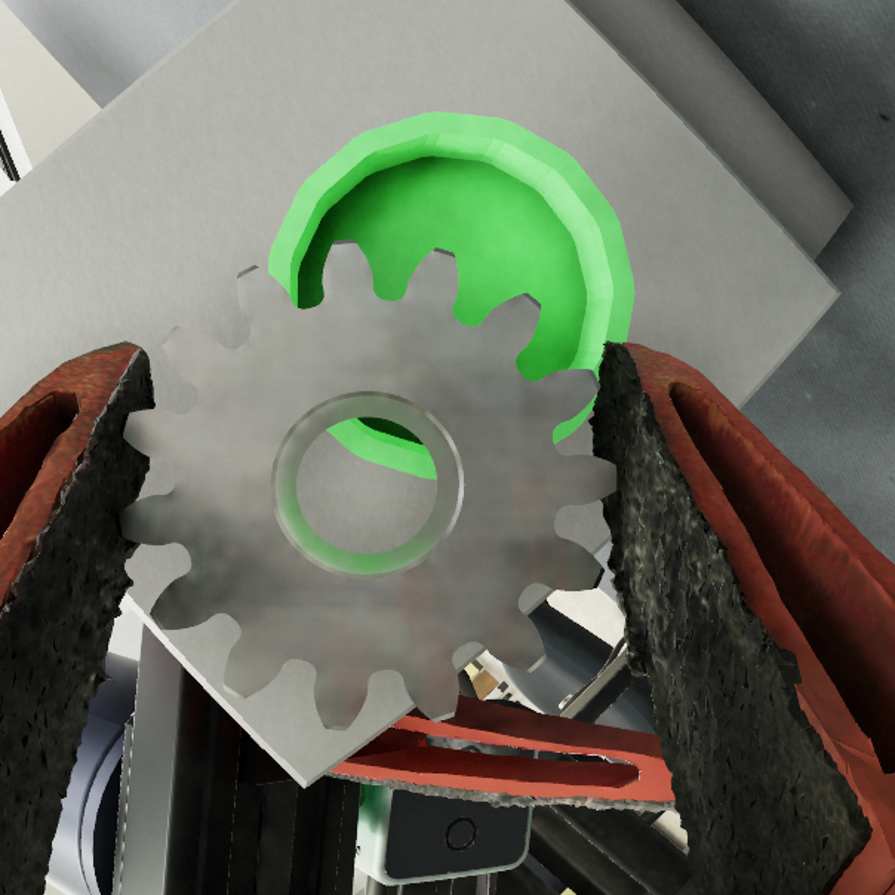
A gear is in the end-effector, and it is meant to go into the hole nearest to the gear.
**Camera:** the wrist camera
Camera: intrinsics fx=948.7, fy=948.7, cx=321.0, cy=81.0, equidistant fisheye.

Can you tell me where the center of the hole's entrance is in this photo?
[453, 293]
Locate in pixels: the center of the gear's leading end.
[366, 485]
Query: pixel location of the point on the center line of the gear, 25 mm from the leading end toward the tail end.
[367, 485]
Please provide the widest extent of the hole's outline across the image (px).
324 px
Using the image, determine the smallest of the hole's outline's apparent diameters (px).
320 px
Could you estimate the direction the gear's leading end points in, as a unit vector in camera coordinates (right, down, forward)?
[0.05, 0.41, 0.91]
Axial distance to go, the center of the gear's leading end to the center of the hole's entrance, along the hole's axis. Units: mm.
Can't tell exactly when looking along the axis: probably 15 to 29 mm. A look from the side would help.
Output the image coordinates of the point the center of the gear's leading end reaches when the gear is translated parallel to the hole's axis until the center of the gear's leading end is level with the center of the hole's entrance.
[365, 462]
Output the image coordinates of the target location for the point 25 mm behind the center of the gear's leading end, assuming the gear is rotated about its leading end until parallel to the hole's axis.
[368, 527]
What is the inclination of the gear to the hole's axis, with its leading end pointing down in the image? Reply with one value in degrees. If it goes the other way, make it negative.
8
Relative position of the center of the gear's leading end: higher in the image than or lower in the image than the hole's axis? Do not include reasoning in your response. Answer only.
lower
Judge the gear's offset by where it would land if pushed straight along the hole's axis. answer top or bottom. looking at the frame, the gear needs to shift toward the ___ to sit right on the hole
top
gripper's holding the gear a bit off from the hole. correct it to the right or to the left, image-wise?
to the right
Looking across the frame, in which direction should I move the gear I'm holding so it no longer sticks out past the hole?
To the right.
